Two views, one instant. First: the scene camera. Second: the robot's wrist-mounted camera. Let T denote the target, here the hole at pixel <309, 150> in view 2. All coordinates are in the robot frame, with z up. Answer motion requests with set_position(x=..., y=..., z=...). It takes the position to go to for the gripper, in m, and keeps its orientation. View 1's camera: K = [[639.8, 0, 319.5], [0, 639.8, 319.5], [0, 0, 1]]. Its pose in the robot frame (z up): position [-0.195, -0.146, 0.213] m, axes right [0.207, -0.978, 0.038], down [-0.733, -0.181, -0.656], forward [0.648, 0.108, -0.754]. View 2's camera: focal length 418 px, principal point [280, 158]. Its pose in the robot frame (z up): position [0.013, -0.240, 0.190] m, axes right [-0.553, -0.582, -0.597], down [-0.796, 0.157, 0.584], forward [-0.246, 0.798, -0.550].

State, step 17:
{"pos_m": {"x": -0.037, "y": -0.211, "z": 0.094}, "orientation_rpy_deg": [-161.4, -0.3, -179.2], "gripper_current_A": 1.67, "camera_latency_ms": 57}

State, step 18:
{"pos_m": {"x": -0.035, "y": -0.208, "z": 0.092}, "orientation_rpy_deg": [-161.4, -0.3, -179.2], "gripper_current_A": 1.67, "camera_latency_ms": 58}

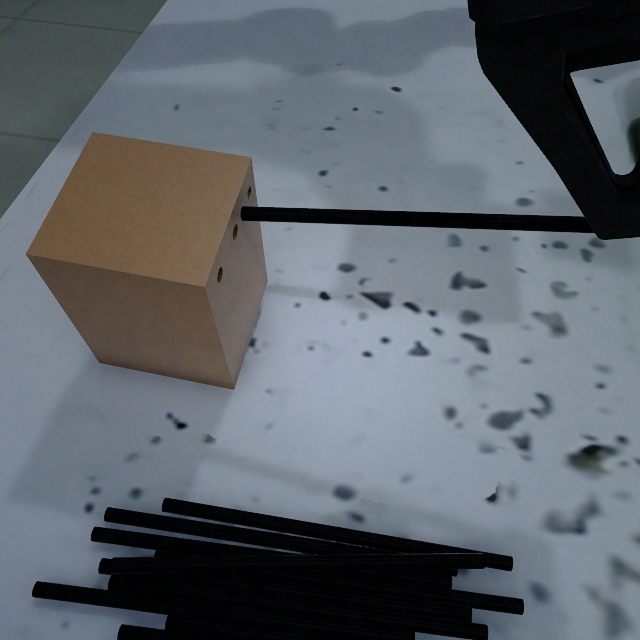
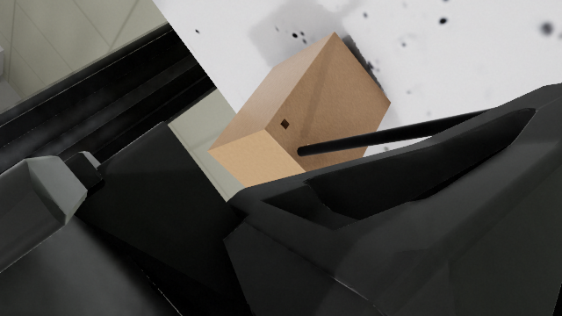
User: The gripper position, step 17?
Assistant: {"x": -0.037, "y": -0.211, "z": 0.094}
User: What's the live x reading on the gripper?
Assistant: -0.035 m
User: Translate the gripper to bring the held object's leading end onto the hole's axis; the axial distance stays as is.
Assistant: set_position(x=-0.038, y=-0.208, z=0.086)
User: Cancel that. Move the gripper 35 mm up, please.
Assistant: set_position(x=-0.035, y=-0.208, z=0.127)
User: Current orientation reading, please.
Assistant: [-161.4, -0.3, -179.2]
